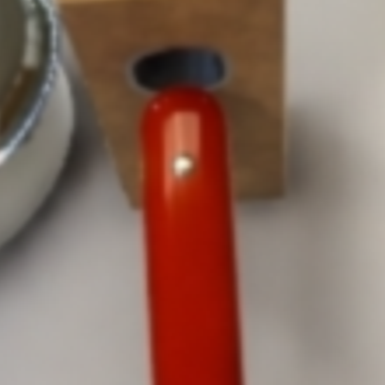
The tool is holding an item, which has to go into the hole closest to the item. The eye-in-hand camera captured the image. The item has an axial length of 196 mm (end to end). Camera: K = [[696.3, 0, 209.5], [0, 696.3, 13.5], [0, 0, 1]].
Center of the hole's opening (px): [179, 71]
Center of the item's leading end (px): [181, 87]
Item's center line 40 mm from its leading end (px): [193, 290]
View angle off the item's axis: 68 degrees
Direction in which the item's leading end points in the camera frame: [-0.07, -0.88, 0.46]
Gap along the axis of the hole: 1.4 mm
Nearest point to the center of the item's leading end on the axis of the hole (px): [179, 77]
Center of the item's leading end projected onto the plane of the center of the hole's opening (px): [181, 82]

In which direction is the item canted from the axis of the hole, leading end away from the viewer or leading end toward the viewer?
Toward

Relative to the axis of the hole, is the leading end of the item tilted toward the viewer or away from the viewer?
Toward

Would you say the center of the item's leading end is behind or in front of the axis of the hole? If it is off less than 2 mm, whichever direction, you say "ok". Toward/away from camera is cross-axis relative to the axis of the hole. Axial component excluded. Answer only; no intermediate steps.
Behind

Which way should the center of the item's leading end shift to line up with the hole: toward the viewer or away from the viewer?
Toward

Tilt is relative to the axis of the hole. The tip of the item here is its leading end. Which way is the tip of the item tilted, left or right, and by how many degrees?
Left, 2 degrees

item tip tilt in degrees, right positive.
-2
